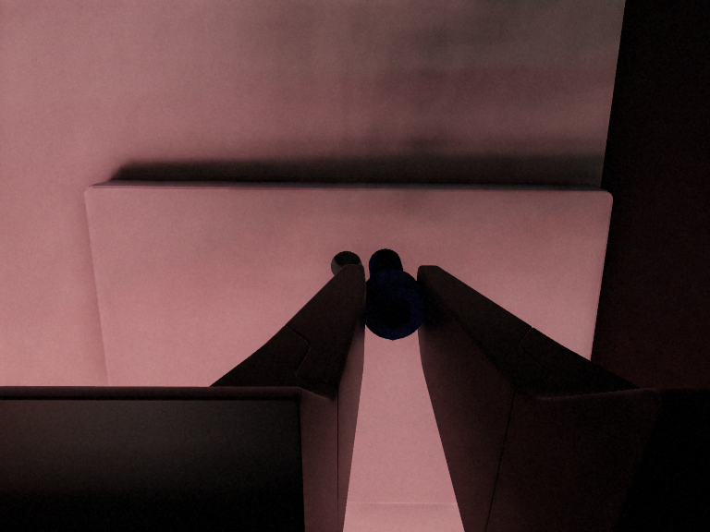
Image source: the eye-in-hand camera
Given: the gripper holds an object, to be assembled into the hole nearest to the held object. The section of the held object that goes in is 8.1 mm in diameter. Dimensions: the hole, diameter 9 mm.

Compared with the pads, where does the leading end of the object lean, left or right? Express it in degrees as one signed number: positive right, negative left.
0

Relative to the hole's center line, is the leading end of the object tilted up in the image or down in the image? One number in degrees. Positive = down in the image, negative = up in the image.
-5

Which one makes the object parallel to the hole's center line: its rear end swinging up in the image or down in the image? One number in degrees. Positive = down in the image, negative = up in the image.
-5

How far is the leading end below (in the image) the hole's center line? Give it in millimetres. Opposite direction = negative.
-6

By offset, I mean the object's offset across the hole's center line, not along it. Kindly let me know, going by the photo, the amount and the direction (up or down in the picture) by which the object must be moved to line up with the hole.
Down, 6 mm

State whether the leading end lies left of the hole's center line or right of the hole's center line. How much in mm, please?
Right, 10 mm

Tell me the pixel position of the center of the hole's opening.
(346, 266)

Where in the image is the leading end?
(384, 263)

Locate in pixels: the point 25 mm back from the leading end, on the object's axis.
(392, 304)

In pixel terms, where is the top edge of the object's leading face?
(385, 247)

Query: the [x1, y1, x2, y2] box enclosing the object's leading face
[368, 247, 401, 278]

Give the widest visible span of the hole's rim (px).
31 px

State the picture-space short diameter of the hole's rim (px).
30 px

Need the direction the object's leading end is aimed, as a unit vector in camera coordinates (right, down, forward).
[-0.01, -0.34, 0.94]

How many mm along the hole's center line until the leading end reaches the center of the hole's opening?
21 mm

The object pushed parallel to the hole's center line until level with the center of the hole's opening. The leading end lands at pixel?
(381, 244)

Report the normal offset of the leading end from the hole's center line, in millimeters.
12 mm
